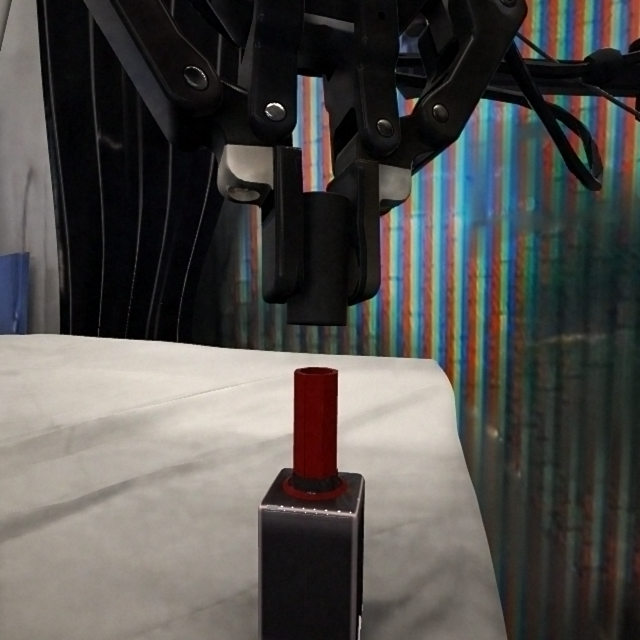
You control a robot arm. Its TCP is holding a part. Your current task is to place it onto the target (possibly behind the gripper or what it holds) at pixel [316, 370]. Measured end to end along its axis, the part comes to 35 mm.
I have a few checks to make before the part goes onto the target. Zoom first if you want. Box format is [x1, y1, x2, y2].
[150, 200, 460, 510]
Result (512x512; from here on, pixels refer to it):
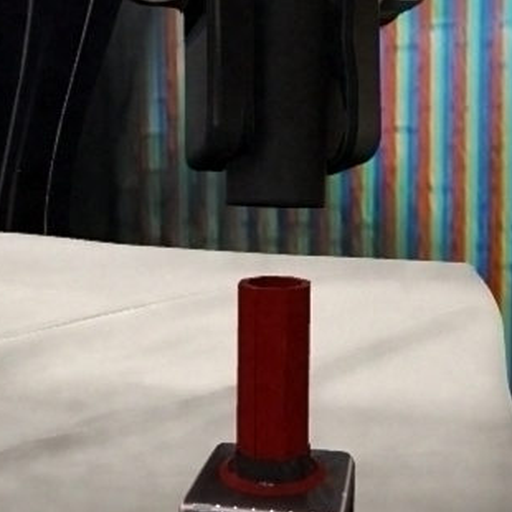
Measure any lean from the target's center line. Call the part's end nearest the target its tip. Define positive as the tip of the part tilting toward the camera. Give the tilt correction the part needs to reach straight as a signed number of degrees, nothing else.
-7
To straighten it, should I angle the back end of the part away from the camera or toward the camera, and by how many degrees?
Toward the camera, 7 degrees
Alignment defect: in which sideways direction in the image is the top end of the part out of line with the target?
Right
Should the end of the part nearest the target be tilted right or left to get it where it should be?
right
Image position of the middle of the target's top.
(275, 282)
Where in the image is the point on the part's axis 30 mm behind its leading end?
(280, 28)
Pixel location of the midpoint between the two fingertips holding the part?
(280, 156)
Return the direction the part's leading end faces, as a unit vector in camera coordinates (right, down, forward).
[-0.03, 1.00, -0.05]
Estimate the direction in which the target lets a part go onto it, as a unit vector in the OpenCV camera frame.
[0.00, 1.00, 0.08]
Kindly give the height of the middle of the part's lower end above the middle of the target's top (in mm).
12.7 mm
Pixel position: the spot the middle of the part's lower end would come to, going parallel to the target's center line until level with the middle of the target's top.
(275, 281)
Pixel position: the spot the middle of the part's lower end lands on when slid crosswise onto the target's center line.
(274, 206)
